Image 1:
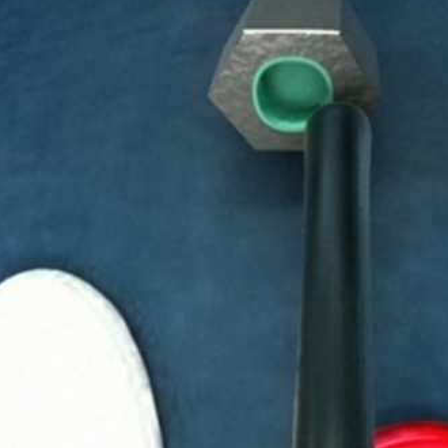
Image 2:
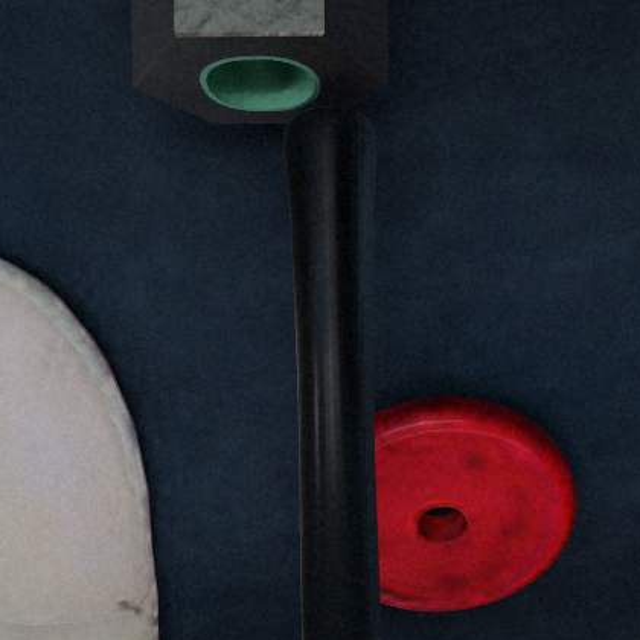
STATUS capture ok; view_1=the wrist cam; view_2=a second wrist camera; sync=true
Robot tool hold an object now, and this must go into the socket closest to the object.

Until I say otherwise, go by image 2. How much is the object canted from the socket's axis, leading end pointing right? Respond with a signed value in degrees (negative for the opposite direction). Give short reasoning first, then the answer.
Leading end at (329, 120)
50 mm back along its center line: (334, 349)
If it were straight, that would be at (333, 349)
The difference has a component of 1.5 px right
At about 4.59 px/mm, that's 1.5 / 4.59 = 0.3 mm
Its back end leans asin(0.3 / 50) = 0° that way
=> 0
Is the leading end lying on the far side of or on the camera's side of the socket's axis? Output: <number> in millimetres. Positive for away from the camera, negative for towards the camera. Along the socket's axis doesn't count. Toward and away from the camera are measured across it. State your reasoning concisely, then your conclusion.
Image 2: leading end at (329, 120), socket at (261, 86)
Image 1: leading end at (337, 127), socket at (292, 96)
Let g be the gap along the axis, d the offset away from image 2's camera, and s the offset to the right in image 2
s ≈ 14.4 mm
In image 2 it looks 6.8 mm out along the axis: 0.93 g + 0.37 d - 0.02 s = 6.8
In image 1 it looks 8.1 mm out along the axis: 0.59 g + 0.81 d - 0.07 s = 8.1
Solving: g = 4.4 mm, d = 8.0 mm
=> 8.0
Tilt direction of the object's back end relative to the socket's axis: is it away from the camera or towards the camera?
away
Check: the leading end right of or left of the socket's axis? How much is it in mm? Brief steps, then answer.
Leading end at (329, 120), socket at (261, 86)
Gap along the axis ≈ 4.3 mm
Pushed straight in, it lands at (329, 101)
Its miss has a component of 67.8 px right
Scale that way ≈ 4.71 px/mm
Offset = 67.8 / 4.71 = 14.4 mm
=> right, 14.4 mm
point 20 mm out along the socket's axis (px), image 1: (287, 137)
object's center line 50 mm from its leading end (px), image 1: (336, 259)
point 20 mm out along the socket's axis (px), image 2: (262, 182)
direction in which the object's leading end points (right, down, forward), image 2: [-0.02, -1.00, 0.00]
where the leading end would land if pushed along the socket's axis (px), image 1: (338, 119)
